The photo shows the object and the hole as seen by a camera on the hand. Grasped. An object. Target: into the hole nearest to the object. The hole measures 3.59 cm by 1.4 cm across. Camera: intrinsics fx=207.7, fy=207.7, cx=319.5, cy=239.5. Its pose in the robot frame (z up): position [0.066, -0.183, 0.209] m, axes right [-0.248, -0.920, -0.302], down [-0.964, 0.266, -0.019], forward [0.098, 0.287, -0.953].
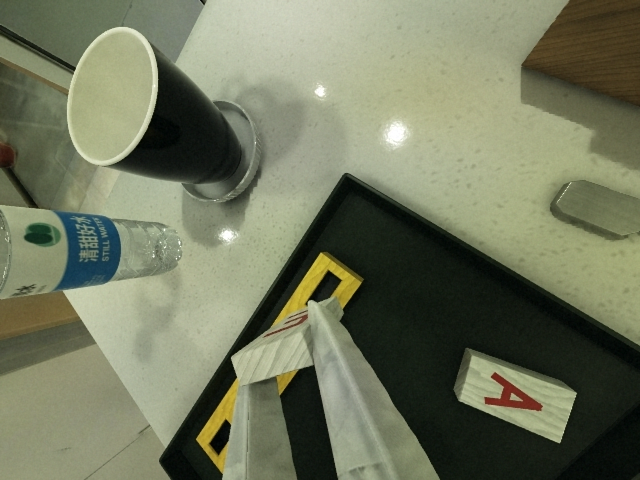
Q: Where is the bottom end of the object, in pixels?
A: [316, 313]

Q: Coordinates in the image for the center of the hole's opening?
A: [322, 292]

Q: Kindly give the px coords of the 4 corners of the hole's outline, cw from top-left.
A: [328, 269], [342, 280], [317, 315], [303, 304]

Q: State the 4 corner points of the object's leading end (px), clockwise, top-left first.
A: [290, 313], [336, 295], [344, 313], [297, 330]

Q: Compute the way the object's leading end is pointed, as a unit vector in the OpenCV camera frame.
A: [0.30, 0.02, 0.95]

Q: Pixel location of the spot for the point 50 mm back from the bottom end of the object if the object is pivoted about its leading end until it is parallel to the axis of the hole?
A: [276, 353]

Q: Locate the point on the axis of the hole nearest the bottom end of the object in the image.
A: [305, 305]

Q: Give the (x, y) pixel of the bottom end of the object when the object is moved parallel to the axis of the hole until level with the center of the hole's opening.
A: [331, 298]

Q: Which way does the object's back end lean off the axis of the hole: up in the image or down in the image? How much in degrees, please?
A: 0°

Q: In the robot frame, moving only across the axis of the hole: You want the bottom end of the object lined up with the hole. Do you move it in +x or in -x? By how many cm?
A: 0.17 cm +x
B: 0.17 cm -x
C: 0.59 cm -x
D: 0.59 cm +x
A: D

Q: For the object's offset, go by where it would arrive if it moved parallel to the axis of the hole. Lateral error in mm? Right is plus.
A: 7.1 mm

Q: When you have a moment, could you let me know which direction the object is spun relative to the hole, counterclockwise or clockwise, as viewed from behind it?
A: Clockwise

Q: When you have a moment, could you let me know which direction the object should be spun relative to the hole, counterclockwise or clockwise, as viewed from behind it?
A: Counterclockwise

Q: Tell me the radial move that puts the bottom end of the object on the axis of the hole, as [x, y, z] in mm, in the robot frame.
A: [5.9, 5.8, 0.0]

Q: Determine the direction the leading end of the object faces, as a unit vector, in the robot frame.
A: [0.00, 0.00, -1.00]

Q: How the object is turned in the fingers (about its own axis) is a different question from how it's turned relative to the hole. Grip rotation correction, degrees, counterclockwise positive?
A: +14°

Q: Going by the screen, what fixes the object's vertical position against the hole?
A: Bring it higher

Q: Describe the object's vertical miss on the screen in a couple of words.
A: Too far down

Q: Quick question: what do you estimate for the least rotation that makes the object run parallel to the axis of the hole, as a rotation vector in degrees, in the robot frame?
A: [0, 0, 0]

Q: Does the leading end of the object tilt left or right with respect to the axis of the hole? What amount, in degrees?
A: 0°

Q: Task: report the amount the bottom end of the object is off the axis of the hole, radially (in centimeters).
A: 0.83 cm
